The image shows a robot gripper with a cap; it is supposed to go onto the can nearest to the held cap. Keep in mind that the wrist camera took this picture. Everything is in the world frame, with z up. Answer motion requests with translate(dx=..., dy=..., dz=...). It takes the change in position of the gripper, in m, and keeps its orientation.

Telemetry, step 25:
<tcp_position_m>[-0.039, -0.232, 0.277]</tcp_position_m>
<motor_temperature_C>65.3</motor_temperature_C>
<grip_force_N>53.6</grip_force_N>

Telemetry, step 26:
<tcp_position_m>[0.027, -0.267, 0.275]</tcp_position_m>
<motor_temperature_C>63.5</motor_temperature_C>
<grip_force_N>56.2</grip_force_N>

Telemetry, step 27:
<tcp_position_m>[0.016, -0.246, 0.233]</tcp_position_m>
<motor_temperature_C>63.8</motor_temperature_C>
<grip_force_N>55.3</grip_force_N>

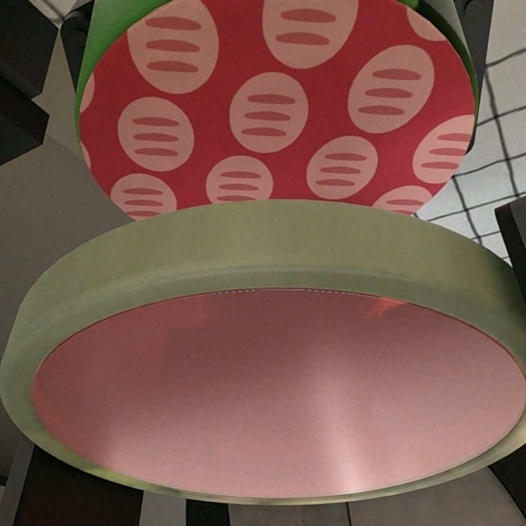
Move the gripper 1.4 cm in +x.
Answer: translate(dx=0.014, dy=0.000, dz=0.000)
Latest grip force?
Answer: 55.3 N
